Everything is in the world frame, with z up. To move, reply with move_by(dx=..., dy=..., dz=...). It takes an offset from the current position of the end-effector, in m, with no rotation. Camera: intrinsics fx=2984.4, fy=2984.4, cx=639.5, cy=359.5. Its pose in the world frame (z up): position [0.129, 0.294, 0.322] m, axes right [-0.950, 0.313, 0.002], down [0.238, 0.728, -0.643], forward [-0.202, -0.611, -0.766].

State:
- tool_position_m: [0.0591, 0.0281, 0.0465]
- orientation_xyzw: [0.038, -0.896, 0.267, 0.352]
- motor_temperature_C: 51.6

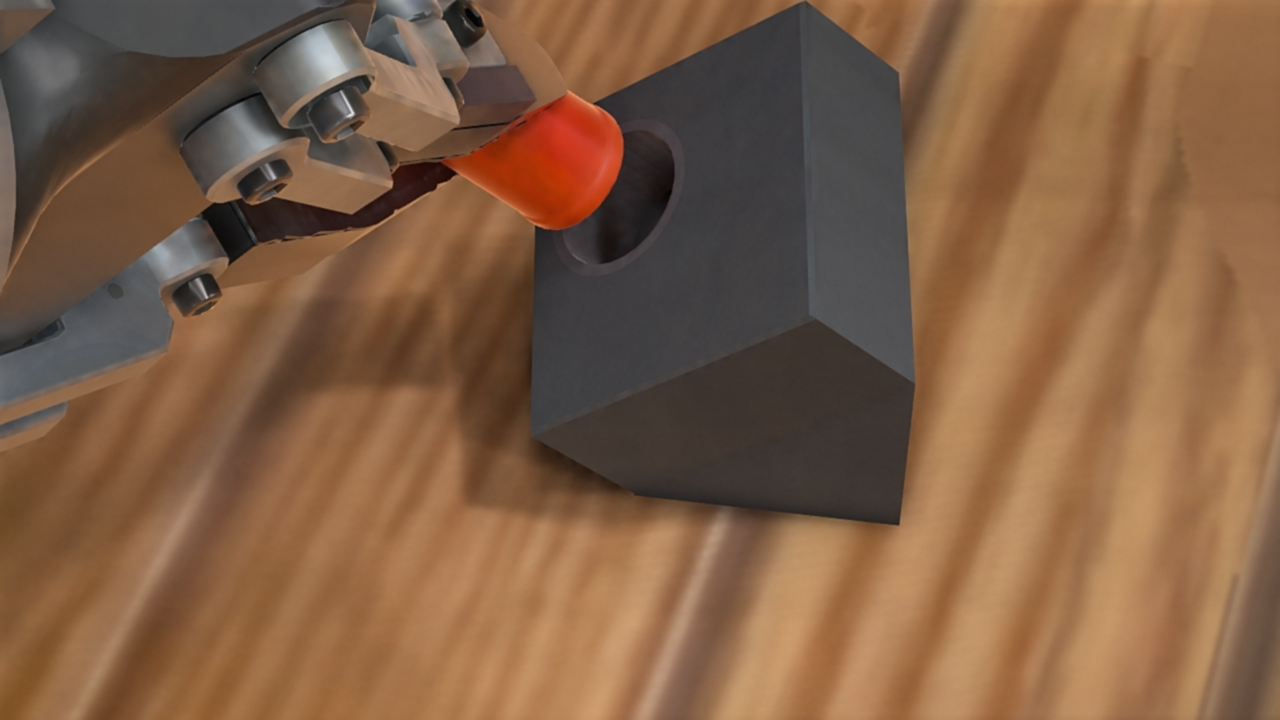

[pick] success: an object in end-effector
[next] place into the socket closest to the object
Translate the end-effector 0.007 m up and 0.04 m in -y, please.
move_by(dx=0.0000, dy=-0.0400, dz=0.0070)

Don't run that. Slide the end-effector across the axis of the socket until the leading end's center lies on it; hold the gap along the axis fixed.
move_by(dx=-0.0002, dy=0.0001, dz=0.0002)

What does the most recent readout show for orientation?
[0.038, -0.896, 0.267, 0.352]
